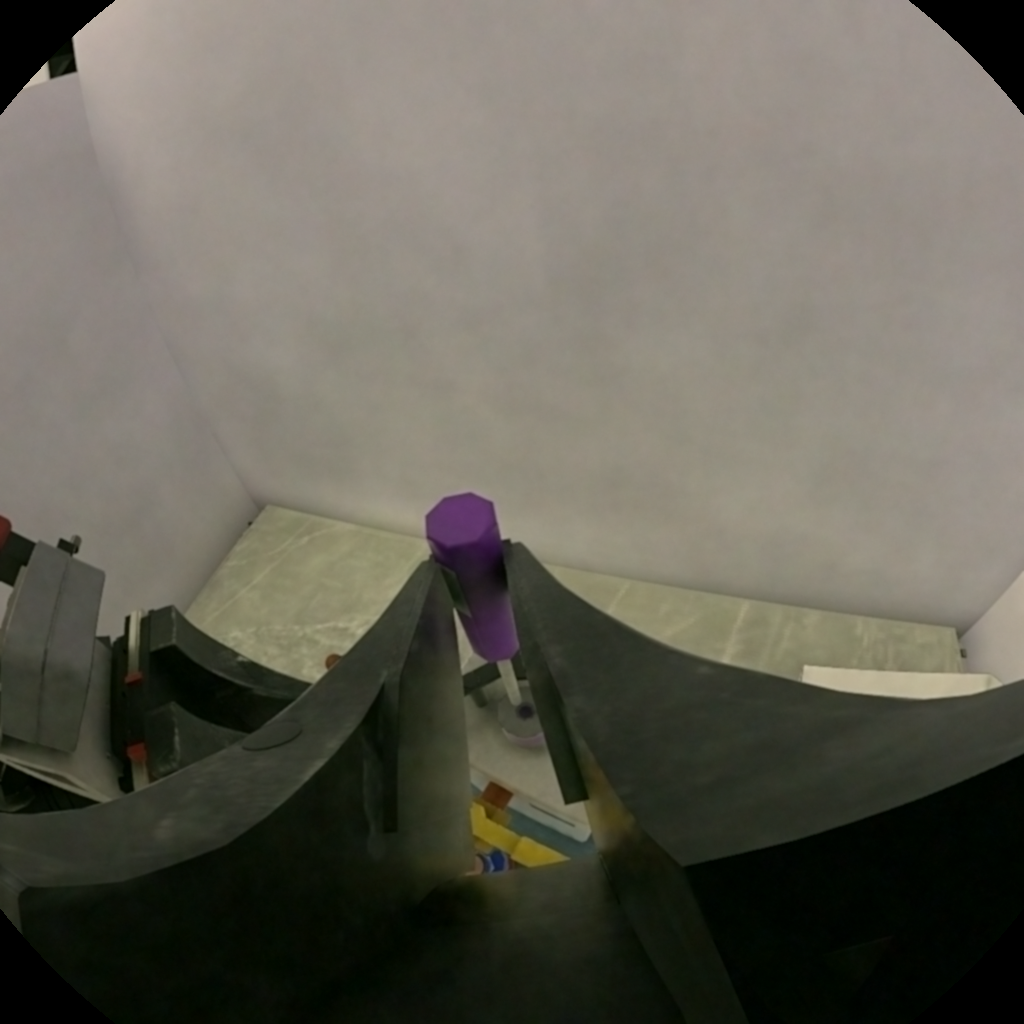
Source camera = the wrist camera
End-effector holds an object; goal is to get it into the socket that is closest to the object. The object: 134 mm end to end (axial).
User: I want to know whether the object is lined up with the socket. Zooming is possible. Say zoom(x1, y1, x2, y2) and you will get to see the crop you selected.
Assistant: zoom(480, 640, 580, 740)
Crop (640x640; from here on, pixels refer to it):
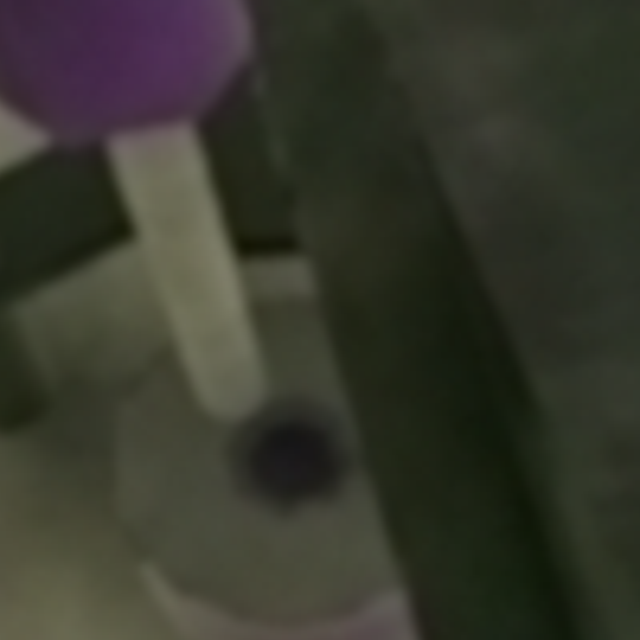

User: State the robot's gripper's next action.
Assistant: Tilt the object's back end 2.7° farther from the camera, pivoting on its lower end. Shift the object 2.5 mm right and 2.3 mm closer to the camera. Then guide it straight in.

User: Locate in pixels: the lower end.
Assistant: (236, 403)

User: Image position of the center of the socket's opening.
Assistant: (289, 455)

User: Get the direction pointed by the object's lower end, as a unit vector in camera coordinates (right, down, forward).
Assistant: [0.11, 0.67, 0.73]

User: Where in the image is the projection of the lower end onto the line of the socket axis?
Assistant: (278, 419)

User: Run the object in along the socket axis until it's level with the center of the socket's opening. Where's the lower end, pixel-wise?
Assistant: (249, 440)

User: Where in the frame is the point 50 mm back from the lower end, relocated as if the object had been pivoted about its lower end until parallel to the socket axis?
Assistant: (136, 117)
